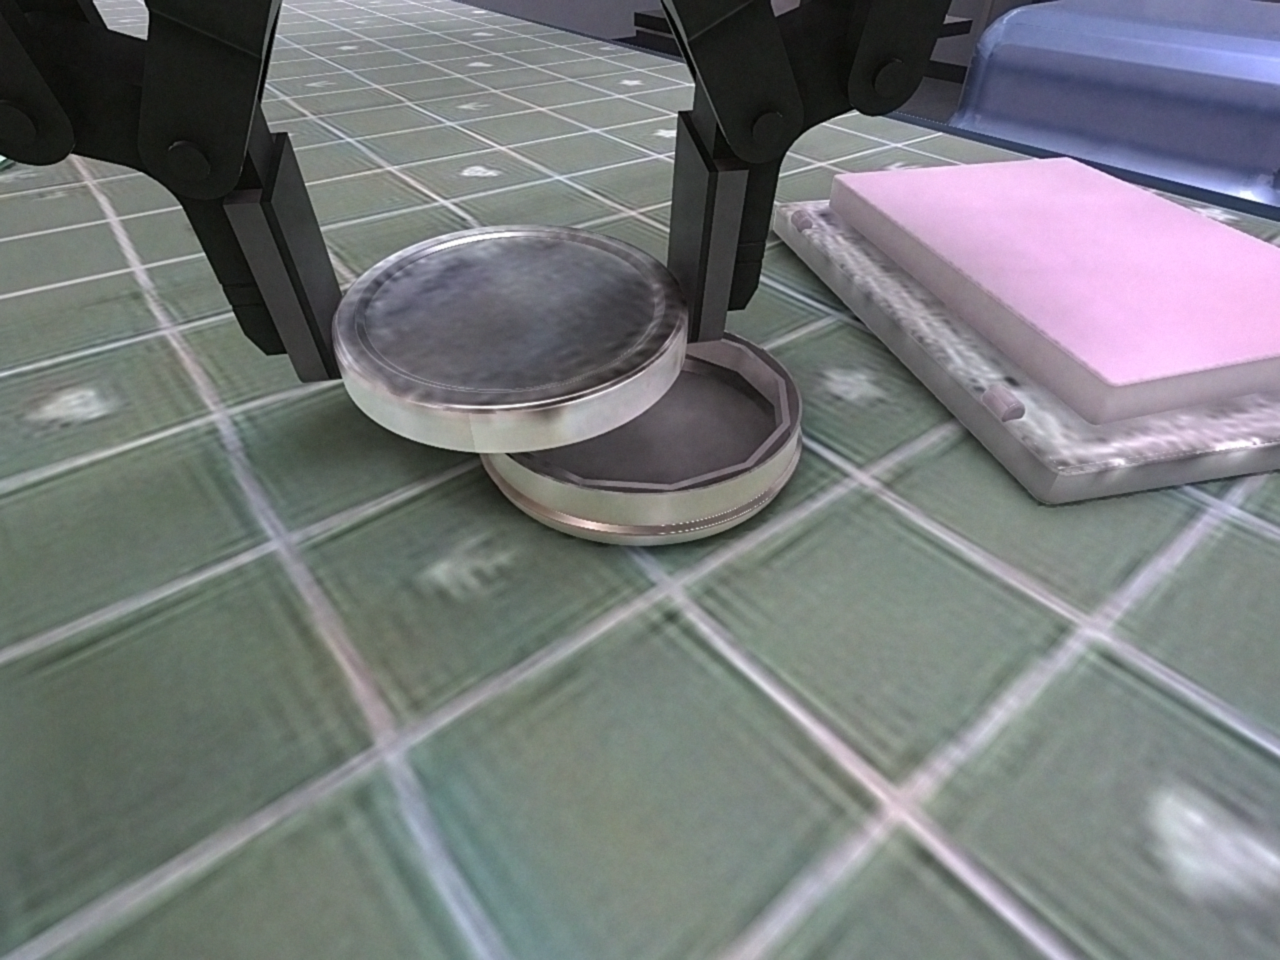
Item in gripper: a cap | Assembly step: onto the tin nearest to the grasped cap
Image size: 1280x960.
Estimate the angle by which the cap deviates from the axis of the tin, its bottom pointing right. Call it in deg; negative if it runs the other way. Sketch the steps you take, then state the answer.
Bottom at (517, 340)
10 mm back along its center line: (512, 295)
If it were straight, that would be at (512, 293)
The difference has a component of 0.5 px left
At about 5.35 px/mm, that's 0.5 / 5.35 = 0.1 mm
Its upper end leans asin(0.1 / 10) = 1° that way, so its bottom points right
Answer: 1

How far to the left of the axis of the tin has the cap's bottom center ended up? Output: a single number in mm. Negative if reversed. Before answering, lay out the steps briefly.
Bottom at (517, 340), tin at (640, 390)
Gap along the axis ≈ 7.9 mm
Pushed straight on, it lands at (521, 375)
Its miss has a component of 118.4 px left
Scale that way ≈ 4.96 px/mm
Offset = 118.4 / 4.96 = 23.9 mm
Answer: 23.9

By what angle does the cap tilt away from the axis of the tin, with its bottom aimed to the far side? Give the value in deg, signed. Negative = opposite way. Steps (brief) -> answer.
If it were straight, the cap would be seen about 61° from end-on
It's seen about 57° from end-on
Its upper end leans 61 - 57 = 4° to the near side, so its bottom points to the far side
Answer: 4

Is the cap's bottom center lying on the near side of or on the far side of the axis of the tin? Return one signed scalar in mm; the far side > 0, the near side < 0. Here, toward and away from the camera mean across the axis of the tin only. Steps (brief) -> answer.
Bottom at (517, 340), tin at (640, 390)
Gap along the axis ≈ 7.9 mm
Pushed straight on, it lands at (521, 375)
Its miss has a component of 19.8 px to the far side
Scale that way ≈ 2.66 px/mm
Offset = 19.8 / 2.66 = 7.4 mm
Answer: 7.4
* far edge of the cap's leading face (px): (522, 259)
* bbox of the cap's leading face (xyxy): [342, 259, 685, 453]
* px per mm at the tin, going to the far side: 2.8
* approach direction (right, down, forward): [-0.01, 0.77, 0.64]
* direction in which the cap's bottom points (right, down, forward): [-0.01, 0.72, 0.70]
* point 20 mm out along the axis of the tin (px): (642, 297)
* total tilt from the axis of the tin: 5 degrees
